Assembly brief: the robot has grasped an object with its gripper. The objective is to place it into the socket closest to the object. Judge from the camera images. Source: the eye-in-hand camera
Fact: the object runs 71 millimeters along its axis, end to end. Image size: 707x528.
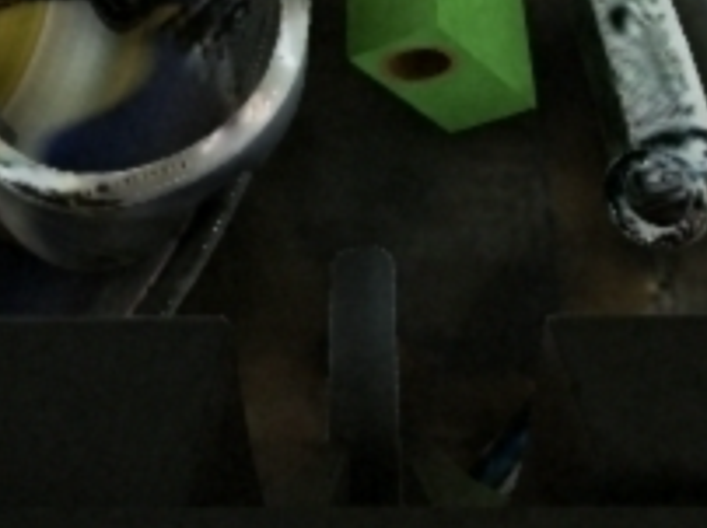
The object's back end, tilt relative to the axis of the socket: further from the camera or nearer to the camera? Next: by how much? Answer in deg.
Further, 2°
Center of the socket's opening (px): (418, 64)
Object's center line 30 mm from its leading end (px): (363, 446)
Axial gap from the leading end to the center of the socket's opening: 38.6 mm
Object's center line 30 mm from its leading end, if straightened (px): (361, 444)
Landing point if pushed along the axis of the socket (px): (364, 67)
